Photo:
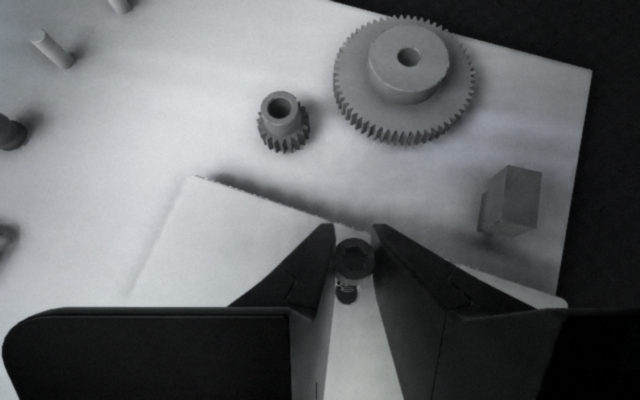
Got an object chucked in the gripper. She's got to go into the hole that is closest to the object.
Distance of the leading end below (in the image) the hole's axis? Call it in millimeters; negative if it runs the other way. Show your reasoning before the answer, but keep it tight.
Leading end at [347, 280], hole at [348, 291]
Gap along the axis ≈ 4.5 mm
Pushed straight in, it lands at [346, 281]
Its miss has a component of 9.7 px toward the top of the picture
Scale that way ≈ 2.84 px/mm
Offset = 9.7 / 2.84 = 3.4 mm
Answer: -3.4
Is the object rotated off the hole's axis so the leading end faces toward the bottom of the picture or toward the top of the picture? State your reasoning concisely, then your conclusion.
Leading end at [347, 280]
20 mm back along its center line: [352, 265]
If it were straight, that would be at [350, 276]
The difference has a component of 10.2 px toward the top of the picture
At about 3.38 px/mm, that's 10.2 / 3.38 = 3.0 mm
Its rear end leans asin(3.0 / 20) = 9° that way, so its leading end points toward the bottom of the picture
Answer: Down
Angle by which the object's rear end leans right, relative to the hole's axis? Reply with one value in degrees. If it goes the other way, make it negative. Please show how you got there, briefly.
Leading end at [347, 280]
20 mm back along its center line: [352, 265]
If it were straight, that would be at [350, 276]
The difference has a component of 1.6 px right
At about 3.34 px/mm, that's 1.6 / 3.34 = 0.5 mm
Its rear end leans asin(0.5 / 20) = 1° that way, so its leading end points left
Answer: 1
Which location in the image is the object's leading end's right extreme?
[358, 280]
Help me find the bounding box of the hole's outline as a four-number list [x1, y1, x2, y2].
[335, 278, 360, 304]
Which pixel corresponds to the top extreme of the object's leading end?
[346, 269]
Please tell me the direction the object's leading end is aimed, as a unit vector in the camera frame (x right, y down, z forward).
[0.00, 0.43, 0.90]
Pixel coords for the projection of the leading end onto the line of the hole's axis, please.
[348, 290]
